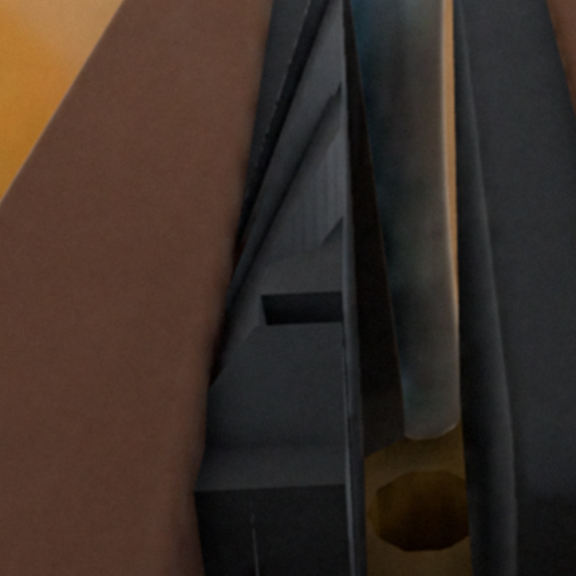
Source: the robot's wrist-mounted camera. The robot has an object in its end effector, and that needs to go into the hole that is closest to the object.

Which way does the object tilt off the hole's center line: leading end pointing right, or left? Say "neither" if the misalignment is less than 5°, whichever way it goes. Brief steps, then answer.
Leading end at (424, 424)
20 mm back along its center line: (403, 93)
If it were straight, that would be at (413, 108)
The difference has a component of 9.8 px left
At about 21.4 px/mm, that's 9.8 / 21.4 = 0.5 mm
Its back end leans asin(0.5 / 20) = 1° that way, so its leading end points right
Final answer: neither
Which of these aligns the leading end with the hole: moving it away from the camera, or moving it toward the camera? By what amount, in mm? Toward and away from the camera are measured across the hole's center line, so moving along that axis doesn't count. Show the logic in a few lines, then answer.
Leading end at (424, 424), hole at (426, 509)
Gap along the axis ≈ 1.1 mm
Pushed straight in, it lands at (425, 438)
Its miss has a component of 70.8 px away from the camera
Scale that way ≈ 13.8 px/mm
Offset = 70.8 / 13.8 = 5.1 mm
Final answer: toward, 5.1 mm
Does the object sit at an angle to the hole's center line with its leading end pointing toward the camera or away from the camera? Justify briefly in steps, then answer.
Leading end at (424, 424)
20 mm back along its center line: (403, 93)
If it were straight, that would be at (413, 108)
The difference has a component of 16.7 px away from the camera
At about 11.2 px/mm, that's 16.7 / 11.2 = 1.5 mm
Its back end leans asin(1.5 / 20) = 4° that way, so its leading end points toward the camera
Final answer: toward
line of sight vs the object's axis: 50°
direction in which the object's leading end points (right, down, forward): [0.05, 0.86, 0.50]
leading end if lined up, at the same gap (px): (425, 495)
